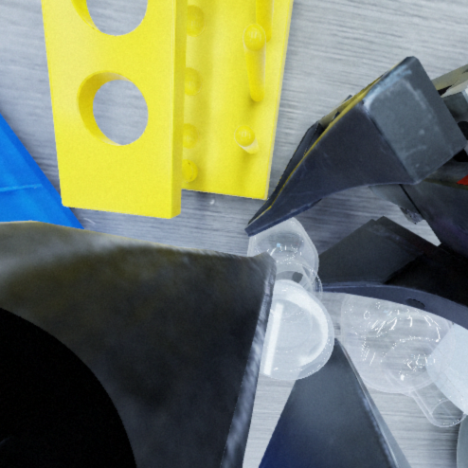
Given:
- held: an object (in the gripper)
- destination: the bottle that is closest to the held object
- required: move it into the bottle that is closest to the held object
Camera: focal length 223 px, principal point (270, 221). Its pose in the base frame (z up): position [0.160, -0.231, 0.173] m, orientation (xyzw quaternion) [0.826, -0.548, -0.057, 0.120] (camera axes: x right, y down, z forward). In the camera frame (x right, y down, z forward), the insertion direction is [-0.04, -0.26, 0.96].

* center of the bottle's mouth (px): (289, 293)
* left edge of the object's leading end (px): (263, 303)
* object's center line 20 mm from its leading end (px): (279, 331)
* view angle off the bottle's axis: 34°
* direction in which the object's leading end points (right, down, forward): [0.19, -0.20, 0.96]
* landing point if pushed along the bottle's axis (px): (284, 293)
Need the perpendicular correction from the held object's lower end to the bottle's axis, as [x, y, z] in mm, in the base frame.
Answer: [0.6, -2.1, 0.0]
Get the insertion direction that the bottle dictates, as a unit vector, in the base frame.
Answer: [0.00, 0.00, -1.00]
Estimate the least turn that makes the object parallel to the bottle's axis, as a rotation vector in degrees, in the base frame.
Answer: [13, 2, 0]
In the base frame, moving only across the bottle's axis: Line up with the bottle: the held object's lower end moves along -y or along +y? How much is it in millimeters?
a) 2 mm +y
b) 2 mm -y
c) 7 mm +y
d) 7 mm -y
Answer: b
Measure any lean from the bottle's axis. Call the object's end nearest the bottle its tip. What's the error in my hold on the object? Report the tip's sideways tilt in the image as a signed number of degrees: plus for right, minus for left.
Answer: 12°
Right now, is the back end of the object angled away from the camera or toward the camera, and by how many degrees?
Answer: Toward the camera, 6 degrees
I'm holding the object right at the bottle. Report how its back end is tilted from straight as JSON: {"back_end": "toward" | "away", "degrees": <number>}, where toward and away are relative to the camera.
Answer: {"back_end": "toward", "degrees": 6}
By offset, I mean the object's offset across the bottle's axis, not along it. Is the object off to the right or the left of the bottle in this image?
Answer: The left
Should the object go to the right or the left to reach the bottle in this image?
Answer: The right
